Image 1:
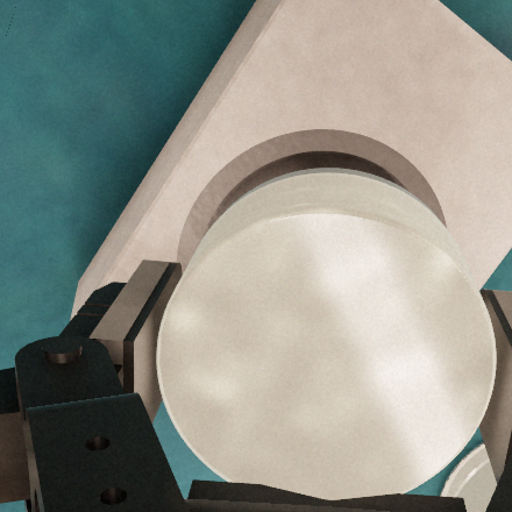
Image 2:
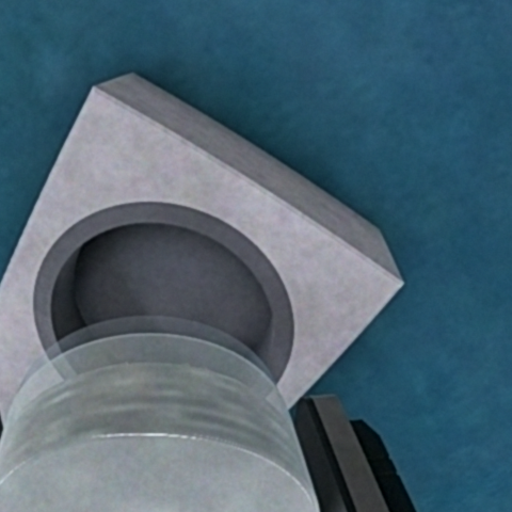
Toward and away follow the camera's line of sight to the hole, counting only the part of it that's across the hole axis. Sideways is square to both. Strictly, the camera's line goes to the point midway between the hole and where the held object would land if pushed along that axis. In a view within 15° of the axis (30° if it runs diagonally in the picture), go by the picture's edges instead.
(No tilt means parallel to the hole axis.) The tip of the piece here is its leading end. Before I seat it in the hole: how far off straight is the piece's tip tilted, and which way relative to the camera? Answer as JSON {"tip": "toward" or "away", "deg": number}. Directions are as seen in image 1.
{"tip": "away", "deg": 7}
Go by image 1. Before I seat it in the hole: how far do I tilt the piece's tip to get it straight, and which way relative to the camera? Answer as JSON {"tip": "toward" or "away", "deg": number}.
{"tip": "toward", "deg": 7}
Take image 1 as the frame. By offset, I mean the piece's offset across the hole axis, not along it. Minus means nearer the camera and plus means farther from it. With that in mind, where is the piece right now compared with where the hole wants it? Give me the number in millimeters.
-6.2 mm
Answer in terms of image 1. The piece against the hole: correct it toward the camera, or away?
away
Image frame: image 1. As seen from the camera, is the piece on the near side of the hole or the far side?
near
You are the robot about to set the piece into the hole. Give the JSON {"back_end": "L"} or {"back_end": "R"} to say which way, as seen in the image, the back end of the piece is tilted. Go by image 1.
{"back_end": "L"}
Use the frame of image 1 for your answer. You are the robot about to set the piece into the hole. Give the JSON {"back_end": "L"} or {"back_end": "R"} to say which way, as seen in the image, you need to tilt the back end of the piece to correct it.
{"back_end": "R"}
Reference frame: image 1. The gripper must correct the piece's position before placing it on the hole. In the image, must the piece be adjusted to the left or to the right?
To the right
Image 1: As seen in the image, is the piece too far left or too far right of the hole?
Too far left
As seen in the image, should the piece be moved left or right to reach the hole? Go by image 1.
Right
